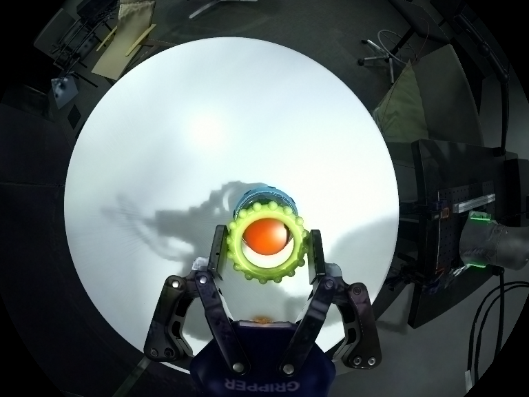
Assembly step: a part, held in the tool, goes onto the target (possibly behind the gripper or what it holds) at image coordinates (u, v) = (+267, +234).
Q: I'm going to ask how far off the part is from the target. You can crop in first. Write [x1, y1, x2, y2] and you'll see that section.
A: [210, 180, 330, 300]
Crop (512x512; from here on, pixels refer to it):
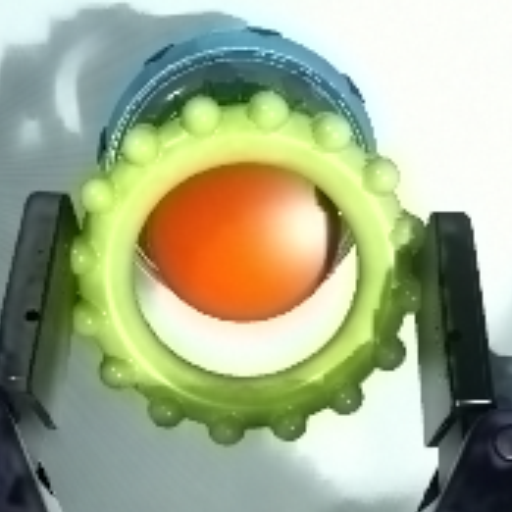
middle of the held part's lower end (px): [245, 264]
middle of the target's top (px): [244, 231]
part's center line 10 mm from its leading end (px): [245, 277]
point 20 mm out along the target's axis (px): [245, 251]
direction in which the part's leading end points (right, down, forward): [0.00, -0.03, 1.00]
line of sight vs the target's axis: 10 degrees
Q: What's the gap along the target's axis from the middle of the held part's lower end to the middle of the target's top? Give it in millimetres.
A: Unclear from nearly end-on: about 0 to 11 mm. A look from the side would settle it.
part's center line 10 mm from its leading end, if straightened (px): [245, 275]
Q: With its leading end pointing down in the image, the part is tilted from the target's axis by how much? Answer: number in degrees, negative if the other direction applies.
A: -2
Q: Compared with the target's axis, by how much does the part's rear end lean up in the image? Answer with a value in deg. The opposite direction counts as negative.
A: -2
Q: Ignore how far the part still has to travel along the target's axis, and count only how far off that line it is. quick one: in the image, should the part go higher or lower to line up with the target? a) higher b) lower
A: a
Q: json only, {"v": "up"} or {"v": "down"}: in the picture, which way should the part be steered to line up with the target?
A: {"v": "up"}
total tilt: 2 degrees
